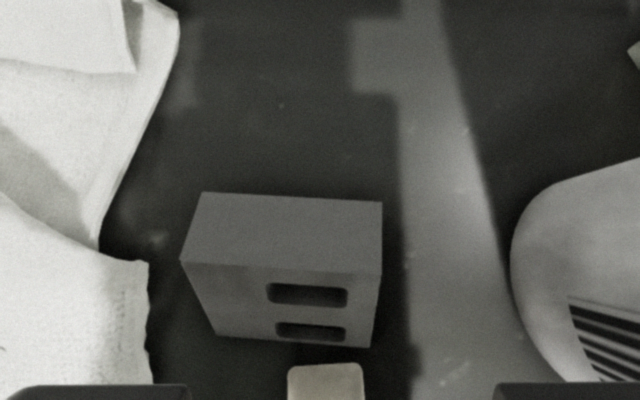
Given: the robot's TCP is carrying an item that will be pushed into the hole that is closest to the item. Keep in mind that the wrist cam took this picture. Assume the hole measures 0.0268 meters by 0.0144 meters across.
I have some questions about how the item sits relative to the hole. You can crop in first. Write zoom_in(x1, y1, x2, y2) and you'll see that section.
zoom_in(250, 220, 430, 400)
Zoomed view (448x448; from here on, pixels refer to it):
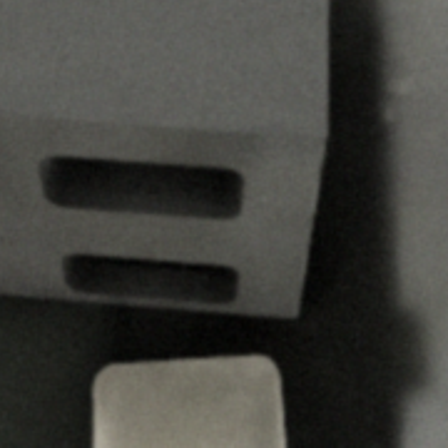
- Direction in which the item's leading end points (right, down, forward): [-0.05, -0.86, 0.51]
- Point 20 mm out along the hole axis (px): [134, 416]
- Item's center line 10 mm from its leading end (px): [191, 441]
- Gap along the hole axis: 13.1 mm
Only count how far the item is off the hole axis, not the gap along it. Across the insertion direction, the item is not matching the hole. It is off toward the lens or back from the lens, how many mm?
Toward the lens, 3.4 mm.
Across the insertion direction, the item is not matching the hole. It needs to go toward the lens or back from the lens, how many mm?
Back from the lens, 3.4 mm.
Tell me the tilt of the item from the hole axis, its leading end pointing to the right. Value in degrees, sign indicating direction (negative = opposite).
-8.6
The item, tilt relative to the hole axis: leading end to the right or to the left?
Left
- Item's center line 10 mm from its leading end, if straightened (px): [181, 438]
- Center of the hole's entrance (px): [150, 279]
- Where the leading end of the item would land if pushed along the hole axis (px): [195, 275]
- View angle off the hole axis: 67.3°
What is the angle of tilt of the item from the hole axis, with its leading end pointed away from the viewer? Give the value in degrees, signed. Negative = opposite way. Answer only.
-8.6
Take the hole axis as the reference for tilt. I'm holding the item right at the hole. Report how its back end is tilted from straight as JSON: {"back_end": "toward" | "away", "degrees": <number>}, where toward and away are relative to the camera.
{"back_end": "away", "degrees": 8.6}
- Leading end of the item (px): [187, 364]
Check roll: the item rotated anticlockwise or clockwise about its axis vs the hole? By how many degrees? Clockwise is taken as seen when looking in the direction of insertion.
Anticlockwise, 5.1°
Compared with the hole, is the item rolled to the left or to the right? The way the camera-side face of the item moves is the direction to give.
Left
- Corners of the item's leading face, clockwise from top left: [93, 362], [272, 349], [275, 365], [108, 378]
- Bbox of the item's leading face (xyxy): [93, 349, 275, 378]
